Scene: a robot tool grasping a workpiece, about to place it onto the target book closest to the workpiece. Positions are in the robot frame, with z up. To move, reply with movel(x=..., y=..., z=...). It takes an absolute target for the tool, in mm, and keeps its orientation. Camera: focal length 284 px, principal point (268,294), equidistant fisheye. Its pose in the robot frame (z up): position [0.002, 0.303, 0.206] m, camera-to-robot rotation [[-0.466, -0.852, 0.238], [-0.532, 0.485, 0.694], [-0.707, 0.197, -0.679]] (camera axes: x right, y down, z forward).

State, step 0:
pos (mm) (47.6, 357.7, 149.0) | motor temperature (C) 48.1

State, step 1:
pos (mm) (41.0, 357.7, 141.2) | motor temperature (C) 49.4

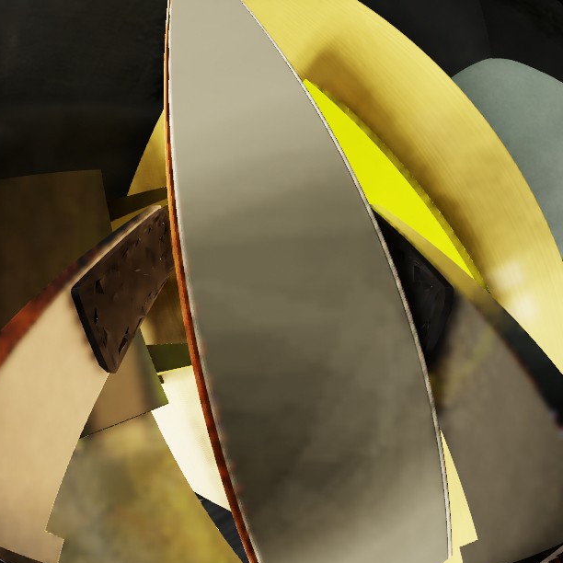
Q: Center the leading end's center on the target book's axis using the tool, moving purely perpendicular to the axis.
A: movel(x=25.8, y=377.3, z=141.2)

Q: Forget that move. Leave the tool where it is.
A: movel(x=41.0, y=357.7, z=141.2)
